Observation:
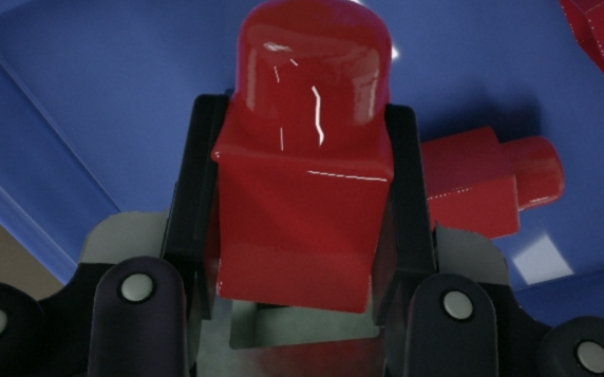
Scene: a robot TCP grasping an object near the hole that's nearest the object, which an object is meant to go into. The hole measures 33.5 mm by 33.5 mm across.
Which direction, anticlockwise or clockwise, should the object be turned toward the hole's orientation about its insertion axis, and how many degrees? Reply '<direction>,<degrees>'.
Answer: anticlockwise,7
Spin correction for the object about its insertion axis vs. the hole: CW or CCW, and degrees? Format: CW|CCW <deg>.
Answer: CCW 7
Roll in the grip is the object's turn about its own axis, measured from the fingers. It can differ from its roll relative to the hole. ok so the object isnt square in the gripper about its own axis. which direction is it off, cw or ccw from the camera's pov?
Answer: cw
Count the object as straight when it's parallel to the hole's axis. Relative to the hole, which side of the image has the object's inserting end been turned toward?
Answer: Left
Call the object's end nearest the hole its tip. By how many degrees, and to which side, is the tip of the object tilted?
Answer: 10° to the left
